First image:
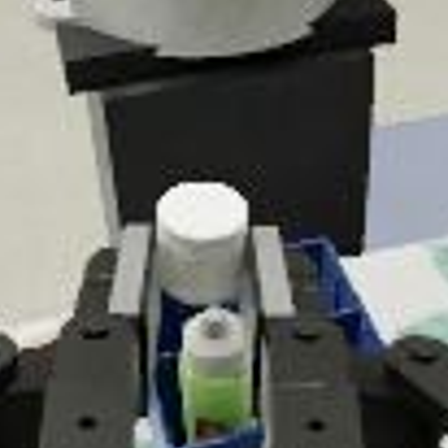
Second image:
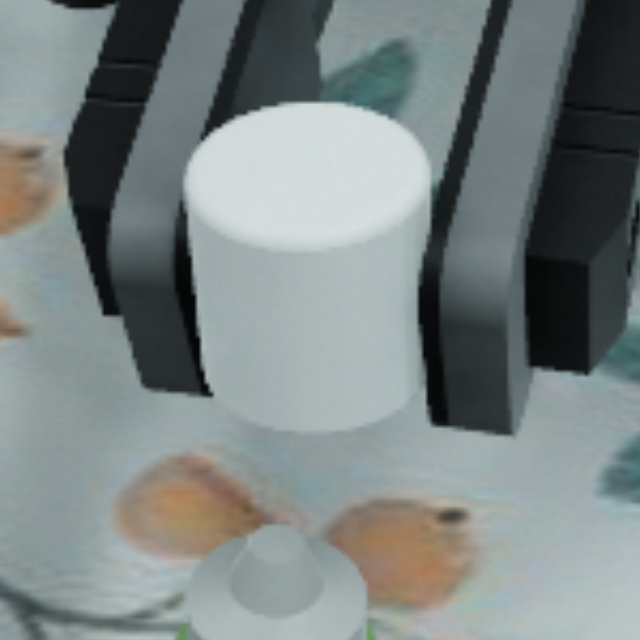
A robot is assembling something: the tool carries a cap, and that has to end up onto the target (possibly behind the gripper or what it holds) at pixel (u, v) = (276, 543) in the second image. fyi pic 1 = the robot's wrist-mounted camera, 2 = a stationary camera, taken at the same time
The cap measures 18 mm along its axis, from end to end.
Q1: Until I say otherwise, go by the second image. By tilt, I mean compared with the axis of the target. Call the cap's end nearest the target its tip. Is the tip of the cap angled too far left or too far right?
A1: Too far right

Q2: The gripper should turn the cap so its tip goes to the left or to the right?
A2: So the tip goes to the left.

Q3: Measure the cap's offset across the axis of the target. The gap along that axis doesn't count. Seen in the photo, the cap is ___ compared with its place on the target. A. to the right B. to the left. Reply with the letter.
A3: A

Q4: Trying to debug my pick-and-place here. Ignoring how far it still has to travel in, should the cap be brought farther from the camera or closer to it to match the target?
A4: Closer

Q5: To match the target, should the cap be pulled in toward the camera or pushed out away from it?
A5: Pulled in

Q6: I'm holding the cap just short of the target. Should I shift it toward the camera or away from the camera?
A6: I should shift it toward the camera.
